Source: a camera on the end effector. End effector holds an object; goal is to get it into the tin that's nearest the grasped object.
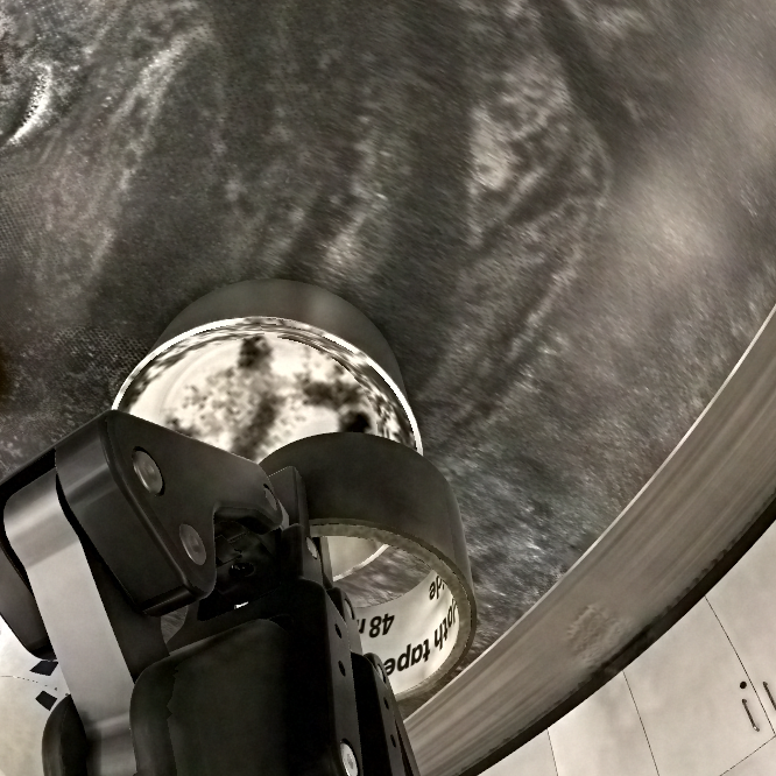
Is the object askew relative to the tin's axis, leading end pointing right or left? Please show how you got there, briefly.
Leading end at [346, 535]
20 mm back along its center line: [343, 570]
If it were straight, that would be at [347, 571]
The difference has a component of 3.7 px left
At about 2.84 px/mm, that's 3.7 / 2.84 = 1.3 mm
Its rear end leans asin(1.3 / 20) = 4° that way, so its leading end points right
So: Right
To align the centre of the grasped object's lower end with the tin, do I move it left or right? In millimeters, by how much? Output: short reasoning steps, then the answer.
Leading end at [346, 535], tin at [260, 475]
Gap along the axis ≈ 4.7 mm
Pushed straight in, it lands at [346, 527]
Its miss has a component of 88.8 px right
Scale that way ≈ 2.68 px/mm
Offset = 88.8 / 2.68 = 33.1 mm
So: Left, 33.1 mm
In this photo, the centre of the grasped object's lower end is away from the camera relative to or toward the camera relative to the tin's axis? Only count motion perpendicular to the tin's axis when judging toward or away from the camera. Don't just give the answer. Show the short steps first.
Leading end at [346, 535], tin at [260, 475]
Gap along the axis ≈ 4.7 mm
Pushed straight in, it lands at [346, 527]
Its miss has a component of 46.6 px away from the camera
Scale that way ≈ 2.19 px/mm
Offset = 46.6 / 2.19 = 21.3 mm
So: Away
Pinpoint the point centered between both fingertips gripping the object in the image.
[277, 508]
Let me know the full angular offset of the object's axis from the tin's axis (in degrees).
4°
